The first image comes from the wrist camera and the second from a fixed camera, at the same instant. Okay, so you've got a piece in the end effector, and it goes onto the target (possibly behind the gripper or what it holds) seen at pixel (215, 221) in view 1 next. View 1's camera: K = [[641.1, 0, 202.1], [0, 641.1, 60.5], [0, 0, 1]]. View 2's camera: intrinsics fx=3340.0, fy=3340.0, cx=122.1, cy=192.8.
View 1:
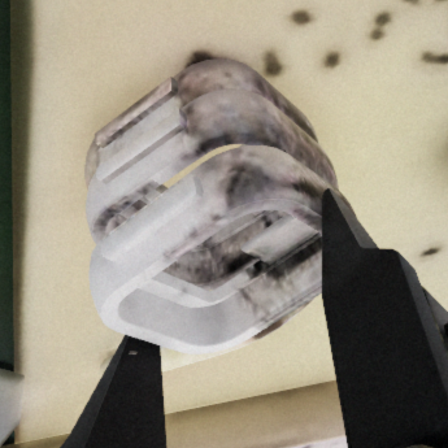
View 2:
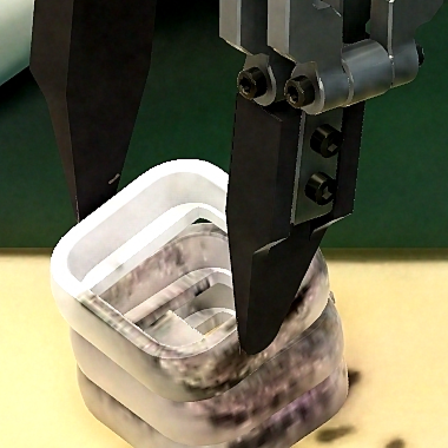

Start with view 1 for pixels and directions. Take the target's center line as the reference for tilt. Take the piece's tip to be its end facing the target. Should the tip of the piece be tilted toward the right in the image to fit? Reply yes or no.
yes

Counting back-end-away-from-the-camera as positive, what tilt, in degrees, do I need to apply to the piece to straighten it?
-3 degrees

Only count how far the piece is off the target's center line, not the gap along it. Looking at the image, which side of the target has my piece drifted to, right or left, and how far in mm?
Right, 0.9 mm

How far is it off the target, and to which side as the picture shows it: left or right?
0.9 mm to the right

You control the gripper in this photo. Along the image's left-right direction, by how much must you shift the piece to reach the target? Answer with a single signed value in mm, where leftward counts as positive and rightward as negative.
+0.9 mm
